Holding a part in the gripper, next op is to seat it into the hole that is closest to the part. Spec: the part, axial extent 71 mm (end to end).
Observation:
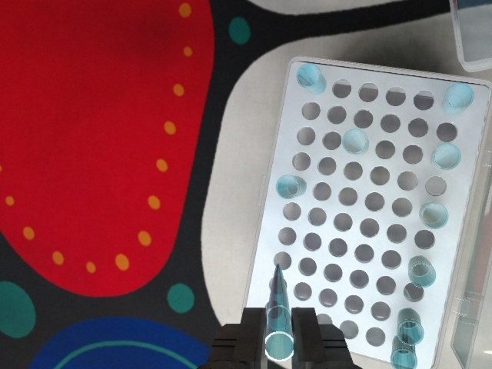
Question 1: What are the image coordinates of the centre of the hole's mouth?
[282, 260]
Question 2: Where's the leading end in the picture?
[278, 265]
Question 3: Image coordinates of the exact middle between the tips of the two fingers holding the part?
[279, 349]
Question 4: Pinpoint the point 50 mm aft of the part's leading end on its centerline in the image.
[279, 314]
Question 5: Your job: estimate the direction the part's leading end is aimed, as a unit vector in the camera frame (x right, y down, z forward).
[0.06, -0.16, 0.99]
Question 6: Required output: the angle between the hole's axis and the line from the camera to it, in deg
15 degrees
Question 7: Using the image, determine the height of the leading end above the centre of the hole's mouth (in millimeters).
0.9 mm
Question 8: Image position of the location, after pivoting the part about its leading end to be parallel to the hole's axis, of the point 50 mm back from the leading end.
[245, 291]
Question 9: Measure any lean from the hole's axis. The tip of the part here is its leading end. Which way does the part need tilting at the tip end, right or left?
Right
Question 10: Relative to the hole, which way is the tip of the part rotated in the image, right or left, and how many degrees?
Left, 12 degrees
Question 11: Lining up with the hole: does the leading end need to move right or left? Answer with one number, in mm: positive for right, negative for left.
+1.7
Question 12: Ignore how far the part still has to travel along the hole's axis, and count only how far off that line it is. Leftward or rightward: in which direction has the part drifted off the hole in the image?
Leftward
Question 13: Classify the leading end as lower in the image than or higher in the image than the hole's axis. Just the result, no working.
Lower
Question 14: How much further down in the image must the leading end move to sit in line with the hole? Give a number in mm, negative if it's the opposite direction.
-1.7
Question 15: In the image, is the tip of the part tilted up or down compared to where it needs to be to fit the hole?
up
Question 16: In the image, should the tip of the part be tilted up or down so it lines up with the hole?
down
